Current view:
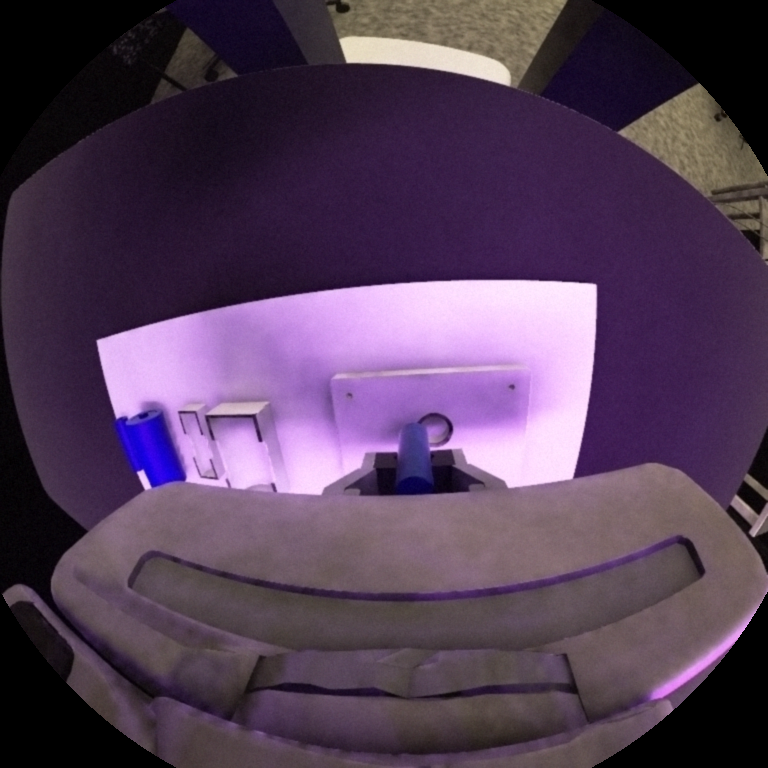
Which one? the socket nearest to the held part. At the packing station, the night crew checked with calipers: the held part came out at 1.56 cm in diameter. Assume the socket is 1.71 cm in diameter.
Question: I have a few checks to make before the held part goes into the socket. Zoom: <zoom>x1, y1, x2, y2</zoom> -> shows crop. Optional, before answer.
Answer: <zoom>350, 380, 490, 520</zoom>
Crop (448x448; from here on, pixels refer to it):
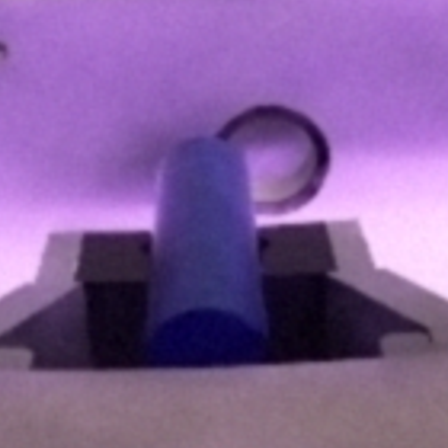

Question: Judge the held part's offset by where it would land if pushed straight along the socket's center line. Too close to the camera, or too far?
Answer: Too close.

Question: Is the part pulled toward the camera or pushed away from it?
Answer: pulled

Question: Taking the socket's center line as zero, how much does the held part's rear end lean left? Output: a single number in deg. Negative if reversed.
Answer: 0

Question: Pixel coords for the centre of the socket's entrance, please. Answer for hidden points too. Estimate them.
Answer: [268, 162]

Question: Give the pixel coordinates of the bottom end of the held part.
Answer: [203, 176]

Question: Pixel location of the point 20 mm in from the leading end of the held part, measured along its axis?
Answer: [205, 239]

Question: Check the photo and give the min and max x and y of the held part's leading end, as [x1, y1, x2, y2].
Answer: [157, 135, 250, 216]

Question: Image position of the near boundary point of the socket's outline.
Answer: [265, 118]

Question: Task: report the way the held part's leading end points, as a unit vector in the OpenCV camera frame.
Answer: [0.08, -0.31, 0.95]

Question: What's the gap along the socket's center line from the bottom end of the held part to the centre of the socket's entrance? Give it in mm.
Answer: 8.9 mm

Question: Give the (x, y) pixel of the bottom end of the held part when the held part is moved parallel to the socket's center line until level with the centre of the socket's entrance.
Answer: [203, 153]

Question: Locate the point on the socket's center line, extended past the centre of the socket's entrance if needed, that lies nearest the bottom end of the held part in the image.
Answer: [272, 185]

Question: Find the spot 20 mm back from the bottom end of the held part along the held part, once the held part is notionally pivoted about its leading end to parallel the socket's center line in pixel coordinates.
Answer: [204, 238]
